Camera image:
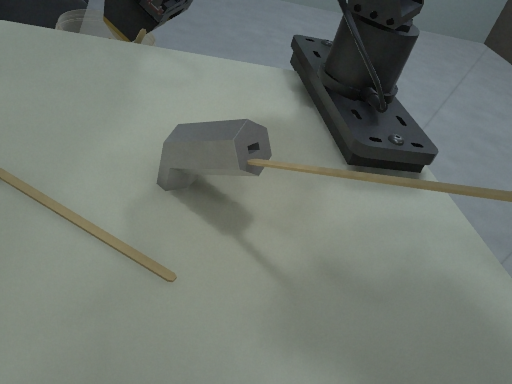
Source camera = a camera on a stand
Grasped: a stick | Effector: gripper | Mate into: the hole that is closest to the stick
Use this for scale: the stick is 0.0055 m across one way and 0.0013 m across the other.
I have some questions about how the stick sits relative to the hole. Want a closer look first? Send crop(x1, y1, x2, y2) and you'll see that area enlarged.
crop(210, 120, 310, 220)
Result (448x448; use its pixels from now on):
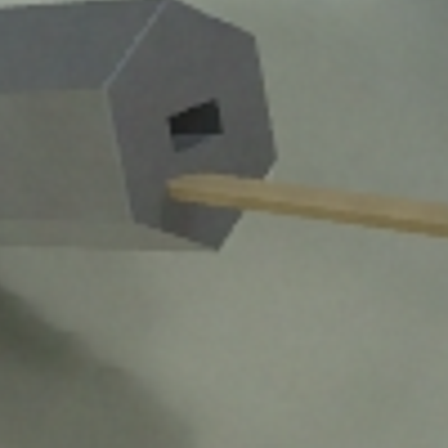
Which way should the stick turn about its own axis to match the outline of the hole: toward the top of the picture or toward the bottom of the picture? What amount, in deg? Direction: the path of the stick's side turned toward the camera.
Hard to tell from this view: somewhere between 15 degrees up and 17 degrees down. A closer look or another angle would help.
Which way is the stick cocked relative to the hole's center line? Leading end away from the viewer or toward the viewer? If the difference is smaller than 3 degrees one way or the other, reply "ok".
Away
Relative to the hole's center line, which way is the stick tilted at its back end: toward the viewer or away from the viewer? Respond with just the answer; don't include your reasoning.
Toward
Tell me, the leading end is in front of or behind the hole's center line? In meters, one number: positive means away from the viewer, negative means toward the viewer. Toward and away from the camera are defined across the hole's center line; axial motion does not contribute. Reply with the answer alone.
-0.0053
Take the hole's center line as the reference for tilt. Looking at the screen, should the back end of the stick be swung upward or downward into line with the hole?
upward
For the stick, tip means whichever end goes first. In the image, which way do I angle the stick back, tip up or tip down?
Tip down
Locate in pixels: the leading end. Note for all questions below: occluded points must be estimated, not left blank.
[177, 184]
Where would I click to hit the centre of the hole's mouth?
[195, 125]
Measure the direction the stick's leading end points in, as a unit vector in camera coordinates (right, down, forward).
[-0.68, -0.14, 0.72]
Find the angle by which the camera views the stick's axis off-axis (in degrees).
43 degrees
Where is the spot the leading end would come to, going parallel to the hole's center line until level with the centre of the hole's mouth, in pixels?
[163, 184]
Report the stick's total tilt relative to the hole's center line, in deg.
7 degrees
